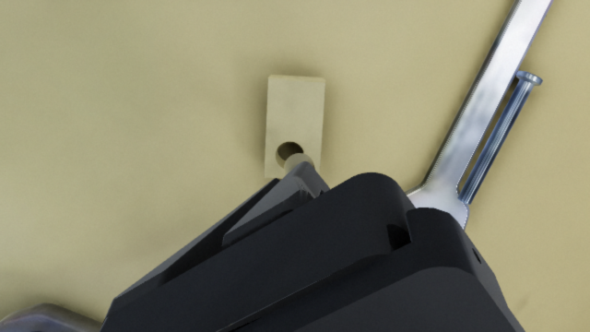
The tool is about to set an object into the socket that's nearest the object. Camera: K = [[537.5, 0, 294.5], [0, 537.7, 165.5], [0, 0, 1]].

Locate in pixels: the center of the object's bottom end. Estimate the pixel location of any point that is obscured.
(299, 166)
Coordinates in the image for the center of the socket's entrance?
(289, 155)
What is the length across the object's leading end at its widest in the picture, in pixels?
30 px
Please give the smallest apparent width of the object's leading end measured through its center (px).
26 px
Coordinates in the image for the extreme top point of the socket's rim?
(289, 141)
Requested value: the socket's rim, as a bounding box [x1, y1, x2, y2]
[275, 141, 304, 169]
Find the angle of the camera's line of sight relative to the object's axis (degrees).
27°
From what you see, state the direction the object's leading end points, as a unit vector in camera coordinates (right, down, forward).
[-0.08, -0.44, 0.89]
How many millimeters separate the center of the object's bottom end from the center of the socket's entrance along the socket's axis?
Hard to tell when looking along the axis: about 10 to 33 mm. A side view would help.
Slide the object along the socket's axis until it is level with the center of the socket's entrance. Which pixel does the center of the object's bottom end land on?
(299, 155)
